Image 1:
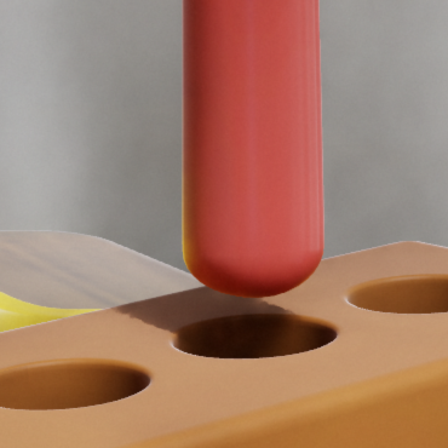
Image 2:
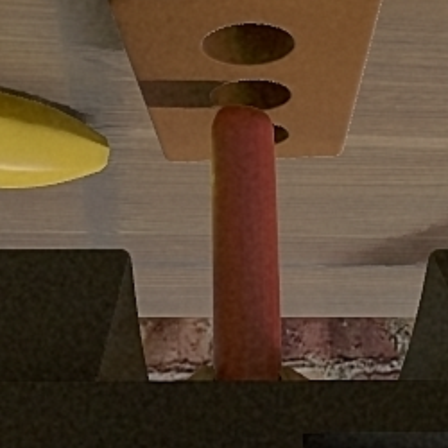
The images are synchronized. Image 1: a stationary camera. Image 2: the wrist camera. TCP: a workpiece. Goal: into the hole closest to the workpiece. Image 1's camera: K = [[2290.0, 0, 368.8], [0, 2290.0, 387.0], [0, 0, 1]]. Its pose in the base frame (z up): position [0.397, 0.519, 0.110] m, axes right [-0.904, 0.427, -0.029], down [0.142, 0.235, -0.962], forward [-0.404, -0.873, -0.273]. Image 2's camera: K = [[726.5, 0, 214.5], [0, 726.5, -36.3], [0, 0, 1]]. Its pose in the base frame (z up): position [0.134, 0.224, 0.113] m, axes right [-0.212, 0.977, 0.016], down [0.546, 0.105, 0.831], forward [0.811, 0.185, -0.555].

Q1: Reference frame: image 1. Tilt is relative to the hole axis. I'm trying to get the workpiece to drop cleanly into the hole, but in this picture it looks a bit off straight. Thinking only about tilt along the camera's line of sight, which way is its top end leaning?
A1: Away from the camera
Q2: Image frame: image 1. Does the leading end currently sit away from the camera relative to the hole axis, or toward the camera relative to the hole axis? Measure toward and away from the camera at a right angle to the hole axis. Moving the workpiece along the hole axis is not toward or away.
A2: away
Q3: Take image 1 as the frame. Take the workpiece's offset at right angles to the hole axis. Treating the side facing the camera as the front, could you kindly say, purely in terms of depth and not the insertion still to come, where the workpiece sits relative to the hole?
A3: Behind it
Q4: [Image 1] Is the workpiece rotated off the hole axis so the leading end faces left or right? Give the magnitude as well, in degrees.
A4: 0°
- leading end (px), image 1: (254, 296)
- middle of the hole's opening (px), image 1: (254, 336)
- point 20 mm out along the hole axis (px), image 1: (247, 173)
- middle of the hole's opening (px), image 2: (250, 96)
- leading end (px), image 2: (241, 110)
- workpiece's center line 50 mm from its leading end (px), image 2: (228, 336)
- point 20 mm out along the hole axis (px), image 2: (254, 176)
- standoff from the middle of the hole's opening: 4 mm
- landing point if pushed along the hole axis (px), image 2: (240, 93)
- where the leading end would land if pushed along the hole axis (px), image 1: (255, 330)
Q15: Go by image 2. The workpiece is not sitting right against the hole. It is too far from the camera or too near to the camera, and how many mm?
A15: Too near to the camera, by 2 mm.
